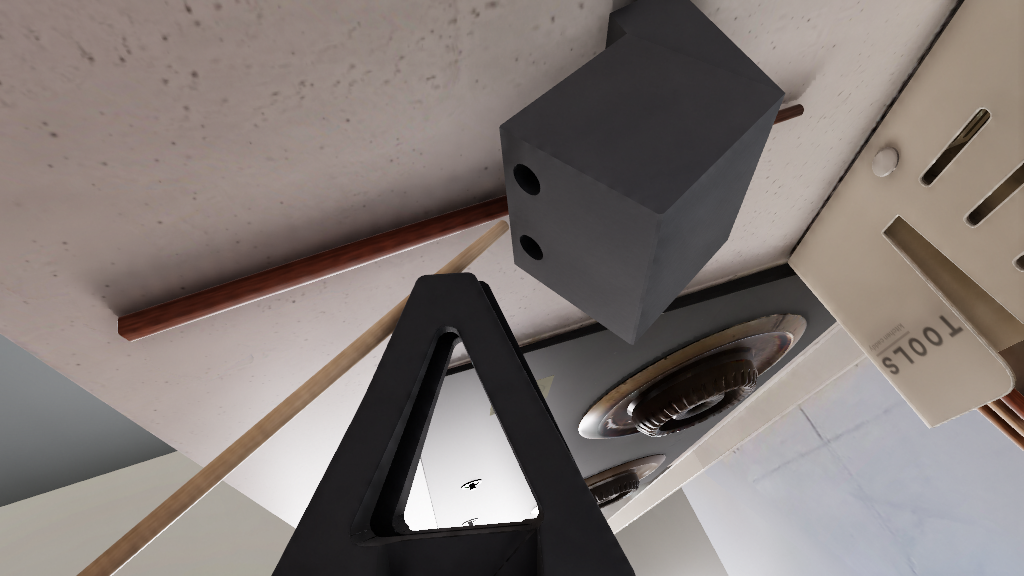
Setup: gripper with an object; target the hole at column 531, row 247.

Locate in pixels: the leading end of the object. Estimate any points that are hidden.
(506, 223)
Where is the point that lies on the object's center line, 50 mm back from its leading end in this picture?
(359, 348)
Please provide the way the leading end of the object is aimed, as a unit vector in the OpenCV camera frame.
[0.72, -0.65, 0.25]
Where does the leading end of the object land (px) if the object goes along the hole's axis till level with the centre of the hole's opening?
(517, 214)
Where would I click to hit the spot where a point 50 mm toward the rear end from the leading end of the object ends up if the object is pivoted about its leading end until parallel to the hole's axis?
(358, 346)
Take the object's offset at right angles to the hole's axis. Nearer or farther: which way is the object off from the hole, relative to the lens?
Nearer
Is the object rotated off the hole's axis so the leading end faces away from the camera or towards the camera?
towards
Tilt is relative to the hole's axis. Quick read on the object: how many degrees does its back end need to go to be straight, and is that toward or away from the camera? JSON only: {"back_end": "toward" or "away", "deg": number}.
{"back_end": "toward", "deg": 8}
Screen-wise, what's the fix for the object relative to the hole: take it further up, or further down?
Take it further down on the screen.
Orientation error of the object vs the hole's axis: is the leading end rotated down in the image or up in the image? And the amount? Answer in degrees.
0 deg
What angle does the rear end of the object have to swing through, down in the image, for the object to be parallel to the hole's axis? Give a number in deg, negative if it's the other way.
0
